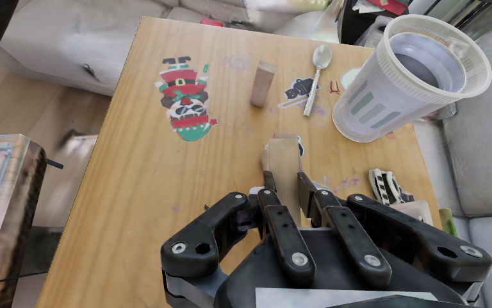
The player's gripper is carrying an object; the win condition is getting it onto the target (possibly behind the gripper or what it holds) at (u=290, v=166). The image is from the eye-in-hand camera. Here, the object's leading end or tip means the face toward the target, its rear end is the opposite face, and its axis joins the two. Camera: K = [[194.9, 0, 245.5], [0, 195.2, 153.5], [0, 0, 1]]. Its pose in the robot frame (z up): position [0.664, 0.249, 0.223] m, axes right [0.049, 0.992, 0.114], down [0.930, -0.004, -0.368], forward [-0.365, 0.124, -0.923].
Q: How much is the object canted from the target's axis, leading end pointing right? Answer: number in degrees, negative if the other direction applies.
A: 7

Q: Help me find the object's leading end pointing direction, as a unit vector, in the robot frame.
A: [-0.11, 0.13, -0.99]

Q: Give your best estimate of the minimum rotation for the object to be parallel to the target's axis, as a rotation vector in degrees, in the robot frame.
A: [-8, -6, 0]

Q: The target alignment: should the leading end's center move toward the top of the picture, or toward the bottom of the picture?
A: up

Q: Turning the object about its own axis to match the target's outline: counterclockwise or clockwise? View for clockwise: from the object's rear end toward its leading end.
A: counterclockwise

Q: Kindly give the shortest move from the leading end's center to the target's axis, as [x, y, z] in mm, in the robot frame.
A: [-18.3, 13.5, 0.0]

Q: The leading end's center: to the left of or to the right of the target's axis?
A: left

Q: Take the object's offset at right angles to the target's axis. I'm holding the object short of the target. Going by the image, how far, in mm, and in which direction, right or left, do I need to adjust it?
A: 12.6 mm, right

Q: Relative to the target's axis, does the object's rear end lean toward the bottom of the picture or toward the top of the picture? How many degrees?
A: down, 7 degrees

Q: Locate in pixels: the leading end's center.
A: [281, 183]

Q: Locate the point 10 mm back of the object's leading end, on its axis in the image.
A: [283, 182]

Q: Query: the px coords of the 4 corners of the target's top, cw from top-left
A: [273, 132], [297, 132], [309, 206], [282, 207]

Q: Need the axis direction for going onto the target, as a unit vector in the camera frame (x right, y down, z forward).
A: [-0.11, 0.37, 0.92]

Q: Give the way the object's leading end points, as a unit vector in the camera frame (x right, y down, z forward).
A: [0.01, 0.26, 0.96]

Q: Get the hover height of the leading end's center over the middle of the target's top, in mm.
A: 7.7 mm

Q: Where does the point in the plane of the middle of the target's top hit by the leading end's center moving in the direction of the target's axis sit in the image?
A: [279, 185]

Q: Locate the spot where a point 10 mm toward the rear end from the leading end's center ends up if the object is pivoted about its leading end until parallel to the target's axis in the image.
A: [284, 181]
